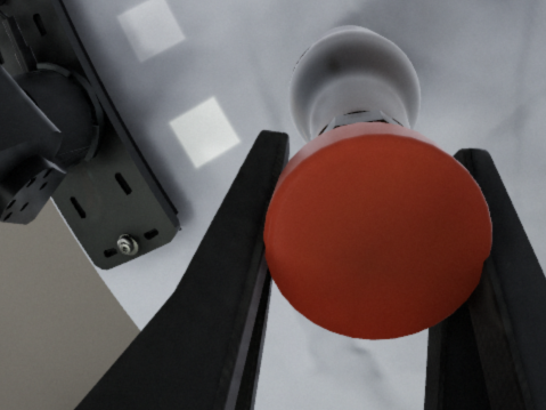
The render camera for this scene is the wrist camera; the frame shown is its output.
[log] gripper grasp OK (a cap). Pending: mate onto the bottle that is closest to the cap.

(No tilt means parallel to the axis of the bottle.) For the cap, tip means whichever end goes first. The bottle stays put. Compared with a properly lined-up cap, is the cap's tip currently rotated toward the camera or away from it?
The tip is rotated 3° away from the camera.

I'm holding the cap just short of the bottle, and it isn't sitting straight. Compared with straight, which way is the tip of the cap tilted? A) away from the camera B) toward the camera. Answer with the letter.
A

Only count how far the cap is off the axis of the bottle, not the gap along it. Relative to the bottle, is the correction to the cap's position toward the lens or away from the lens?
Away from the lens

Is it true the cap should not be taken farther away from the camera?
No
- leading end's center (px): (371, 214)
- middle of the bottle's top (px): (367, 177)
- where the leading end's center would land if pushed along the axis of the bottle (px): (363, 165)
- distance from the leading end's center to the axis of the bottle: 2.6 mm
